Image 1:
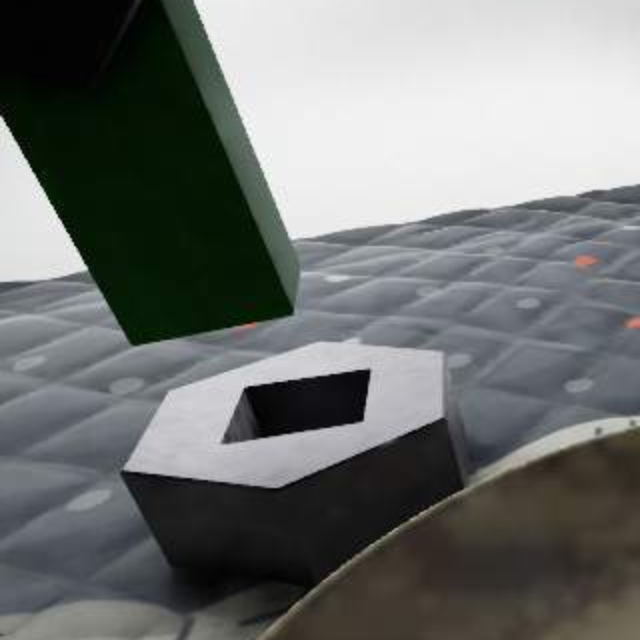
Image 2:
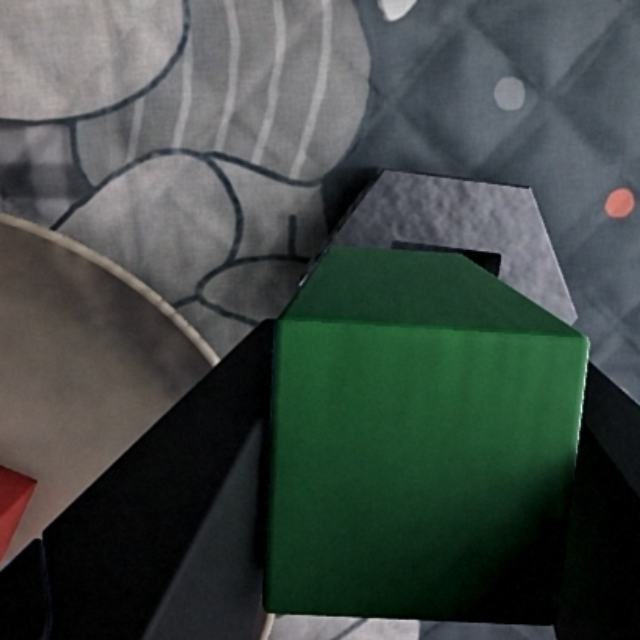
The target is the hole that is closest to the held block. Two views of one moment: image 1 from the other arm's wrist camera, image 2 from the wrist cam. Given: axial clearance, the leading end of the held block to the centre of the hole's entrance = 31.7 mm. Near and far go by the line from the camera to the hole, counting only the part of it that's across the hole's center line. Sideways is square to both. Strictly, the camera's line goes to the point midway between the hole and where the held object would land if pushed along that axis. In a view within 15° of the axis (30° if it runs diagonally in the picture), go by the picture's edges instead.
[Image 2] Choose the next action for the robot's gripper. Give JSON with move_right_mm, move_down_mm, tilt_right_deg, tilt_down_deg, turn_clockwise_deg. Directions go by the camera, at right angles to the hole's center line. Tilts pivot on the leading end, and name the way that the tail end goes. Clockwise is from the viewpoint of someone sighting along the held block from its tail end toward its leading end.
{"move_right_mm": 14.5, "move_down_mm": 5.0, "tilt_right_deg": 1, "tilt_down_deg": 3, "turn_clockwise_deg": 3}
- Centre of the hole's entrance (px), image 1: (301, 403)
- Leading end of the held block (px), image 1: (224, 305)
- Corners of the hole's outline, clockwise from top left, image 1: (244, 386), (371, 368), (363, 422), (219, 445)
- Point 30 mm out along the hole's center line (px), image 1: (257, 285)
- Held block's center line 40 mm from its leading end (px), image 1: (125, 96)
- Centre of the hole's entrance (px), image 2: (439, 301)
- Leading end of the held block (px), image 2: (391, 316)
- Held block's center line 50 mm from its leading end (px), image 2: (408, 406)
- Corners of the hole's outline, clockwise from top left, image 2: (391, 240), (502, 253), (484, 360), (377, 349)
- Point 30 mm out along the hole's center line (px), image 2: (458, 336)
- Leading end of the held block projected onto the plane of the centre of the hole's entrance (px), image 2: (384, 284)
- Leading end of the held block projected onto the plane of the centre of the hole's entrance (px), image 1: (277, 436)
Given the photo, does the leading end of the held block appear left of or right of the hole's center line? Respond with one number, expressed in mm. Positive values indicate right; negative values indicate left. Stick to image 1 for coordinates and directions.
-7
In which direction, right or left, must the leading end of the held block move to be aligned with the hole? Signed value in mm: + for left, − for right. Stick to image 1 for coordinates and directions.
-7
